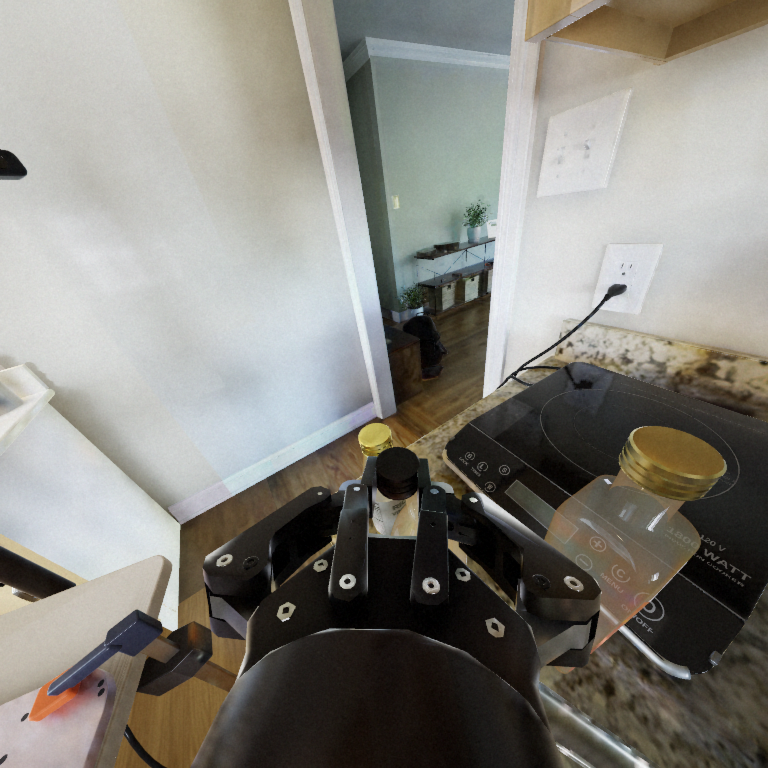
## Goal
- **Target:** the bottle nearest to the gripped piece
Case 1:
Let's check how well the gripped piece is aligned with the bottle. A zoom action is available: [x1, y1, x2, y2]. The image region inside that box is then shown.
[320, 420, 470, 570]
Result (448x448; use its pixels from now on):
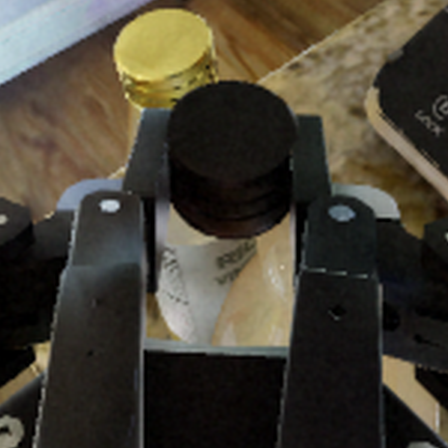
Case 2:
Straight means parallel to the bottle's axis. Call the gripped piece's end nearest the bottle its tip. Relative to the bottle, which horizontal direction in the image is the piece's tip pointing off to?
Left
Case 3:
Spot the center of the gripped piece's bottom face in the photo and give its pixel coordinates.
(231, 181)
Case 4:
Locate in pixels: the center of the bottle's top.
(306, 233)
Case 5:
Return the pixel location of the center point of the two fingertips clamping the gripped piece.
(232, 150)
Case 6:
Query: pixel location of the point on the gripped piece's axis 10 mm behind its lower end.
(231, 152)
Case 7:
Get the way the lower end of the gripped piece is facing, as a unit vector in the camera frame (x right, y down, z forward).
[0.04, 0.84, 0.53]
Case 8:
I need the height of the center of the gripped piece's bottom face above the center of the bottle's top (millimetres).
24.5 mm
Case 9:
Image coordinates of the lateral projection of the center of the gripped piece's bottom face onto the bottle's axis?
(299, 170)
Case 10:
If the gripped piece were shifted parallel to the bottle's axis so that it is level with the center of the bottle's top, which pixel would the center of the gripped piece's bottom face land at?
(243, 243)
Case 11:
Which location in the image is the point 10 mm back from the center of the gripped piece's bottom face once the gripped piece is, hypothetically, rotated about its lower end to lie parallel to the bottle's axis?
(226, 153)
